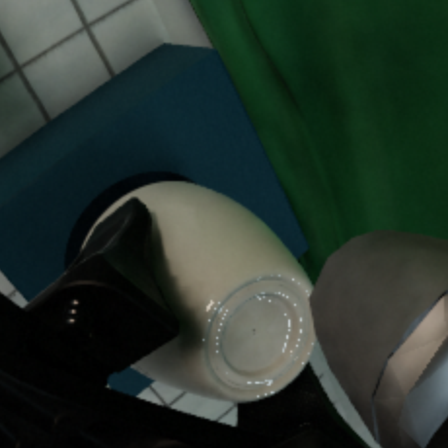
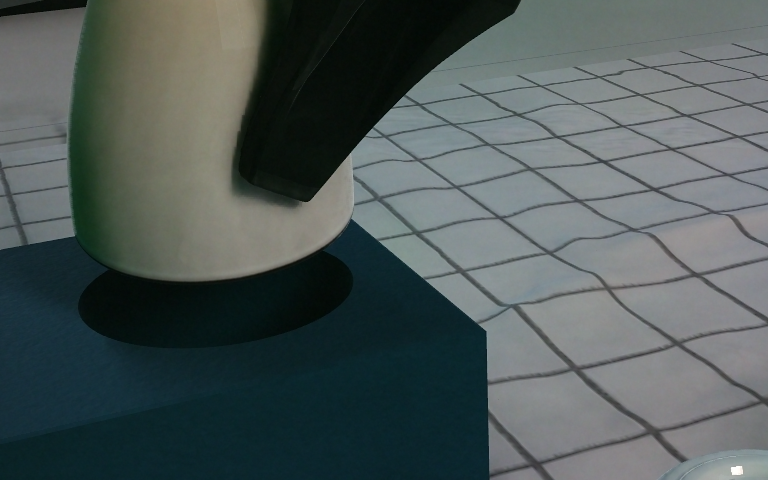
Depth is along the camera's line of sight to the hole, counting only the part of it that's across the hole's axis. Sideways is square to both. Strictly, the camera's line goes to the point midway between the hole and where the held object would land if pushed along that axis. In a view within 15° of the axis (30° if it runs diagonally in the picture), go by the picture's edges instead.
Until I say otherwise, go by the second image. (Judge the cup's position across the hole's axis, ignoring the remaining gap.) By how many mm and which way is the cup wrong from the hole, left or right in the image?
2 mm right
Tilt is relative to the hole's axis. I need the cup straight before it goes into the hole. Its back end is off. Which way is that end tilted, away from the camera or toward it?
Toward the camera.
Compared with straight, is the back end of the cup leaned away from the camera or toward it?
Toward the camera
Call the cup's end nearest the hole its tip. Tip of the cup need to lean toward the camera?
Yes
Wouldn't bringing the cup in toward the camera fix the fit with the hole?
No
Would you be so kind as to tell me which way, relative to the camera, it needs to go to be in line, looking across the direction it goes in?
Away from the camera
